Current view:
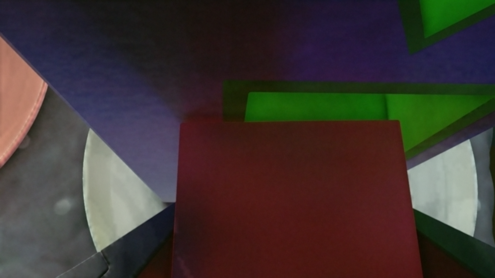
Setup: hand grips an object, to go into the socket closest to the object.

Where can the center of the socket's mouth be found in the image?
(339, 134)

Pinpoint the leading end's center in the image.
(282, 153)

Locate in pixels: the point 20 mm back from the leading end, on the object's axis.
(285, 225)

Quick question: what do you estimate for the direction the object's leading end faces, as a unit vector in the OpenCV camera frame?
[0.00, -0.94, 0.33]

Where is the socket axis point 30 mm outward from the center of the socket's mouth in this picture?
(349, 253)

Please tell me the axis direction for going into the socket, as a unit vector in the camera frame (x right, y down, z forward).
[-0.01, -0.95, 0.30]

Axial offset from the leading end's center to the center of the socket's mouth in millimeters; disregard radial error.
2 mm

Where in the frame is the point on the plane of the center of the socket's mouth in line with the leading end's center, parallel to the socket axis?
(282, 146)

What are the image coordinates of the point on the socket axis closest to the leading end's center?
(339, 142)

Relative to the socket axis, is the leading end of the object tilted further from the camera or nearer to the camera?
further

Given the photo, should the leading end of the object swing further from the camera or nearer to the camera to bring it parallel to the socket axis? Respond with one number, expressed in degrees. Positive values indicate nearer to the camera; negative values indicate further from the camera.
2.0

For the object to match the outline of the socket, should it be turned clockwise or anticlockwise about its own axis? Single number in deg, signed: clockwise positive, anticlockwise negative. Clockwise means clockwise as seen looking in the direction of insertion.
4.7

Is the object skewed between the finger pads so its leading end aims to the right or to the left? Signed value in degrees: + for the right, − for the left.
-0.3

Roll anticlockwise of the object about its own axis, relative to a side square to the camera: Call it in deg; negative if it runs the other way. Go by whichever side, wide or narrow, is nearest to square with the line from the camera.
-4.0

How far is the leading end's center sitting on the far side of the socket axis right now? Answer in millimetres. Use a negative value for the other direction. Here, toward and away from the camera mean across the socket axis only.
8

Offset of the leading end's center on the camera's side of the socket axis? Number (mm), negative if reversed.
-8
